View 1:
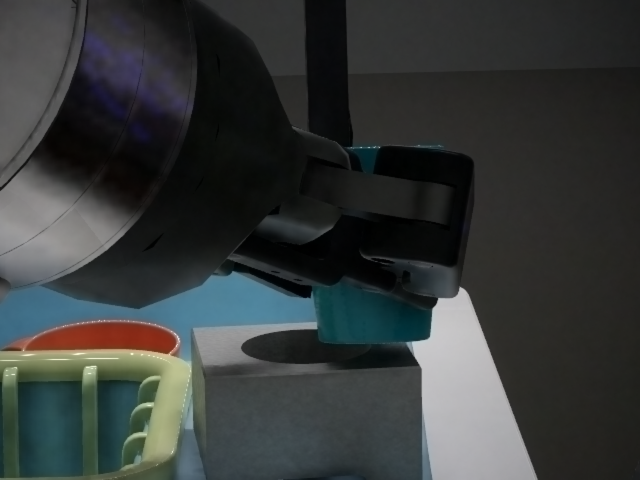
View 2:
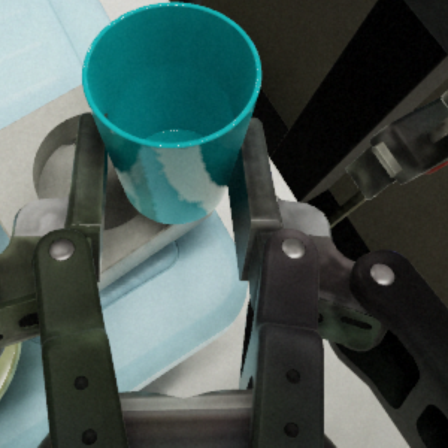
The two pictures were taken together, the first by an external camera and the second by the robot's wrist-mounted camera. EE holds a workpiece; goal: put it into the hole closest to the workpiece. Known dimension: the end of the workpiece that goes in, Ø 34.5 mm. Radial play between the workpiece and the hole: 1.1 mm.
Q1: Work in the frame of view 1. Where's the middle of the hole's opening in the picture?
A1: (306, 346)
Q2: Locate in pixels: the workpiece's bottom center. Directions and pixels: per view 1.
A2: (374, 340)
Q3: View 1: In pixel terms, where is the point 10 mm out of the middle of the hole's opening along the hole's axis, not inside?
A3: (305, 311)
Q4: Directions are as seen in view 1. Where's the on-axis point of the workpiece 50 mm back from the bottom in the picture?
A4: (369, 159)
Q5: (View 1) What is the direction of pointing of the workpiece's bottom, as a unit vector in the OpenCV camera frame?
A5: [0.03, 1.00, 0.02]
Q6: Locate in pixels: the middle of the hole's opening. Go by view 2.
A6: (96, 169)
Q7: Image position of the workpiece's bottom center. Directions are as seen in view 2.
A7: (176, 176)
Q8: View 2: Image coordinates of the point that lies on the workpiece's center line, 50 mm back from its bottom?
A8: (172, 76)
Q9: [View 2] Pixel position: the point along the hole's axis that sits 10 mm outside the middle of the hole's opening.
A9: (95, 158)
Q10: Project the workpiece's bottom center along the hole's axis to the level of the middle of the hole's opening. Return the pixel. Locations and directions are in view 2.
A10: (174, 181)
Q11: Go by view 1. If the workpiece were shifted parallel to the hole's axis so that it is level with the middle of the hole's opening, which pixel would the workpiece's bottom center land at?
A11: (374, 358)
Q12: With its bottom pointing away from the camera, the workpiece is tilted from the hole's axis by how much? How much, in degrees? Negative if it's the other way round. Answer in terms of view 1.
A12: -12
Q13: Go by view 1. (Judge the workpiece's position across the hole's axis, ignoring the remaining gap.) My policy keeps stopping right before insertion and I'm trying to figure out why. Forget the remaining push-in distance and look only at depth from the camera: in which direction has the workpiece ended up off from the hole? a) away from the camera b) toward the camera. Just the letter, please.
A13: b
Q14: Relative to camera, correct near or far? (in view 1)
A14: Far
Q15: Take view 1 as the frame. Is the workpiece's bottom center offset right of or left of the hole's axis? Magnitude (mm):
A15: right, 19.1 mm
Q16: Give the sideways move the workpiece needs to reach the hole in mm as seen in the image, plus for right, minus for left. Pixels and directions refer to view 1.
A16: -19.1 mm
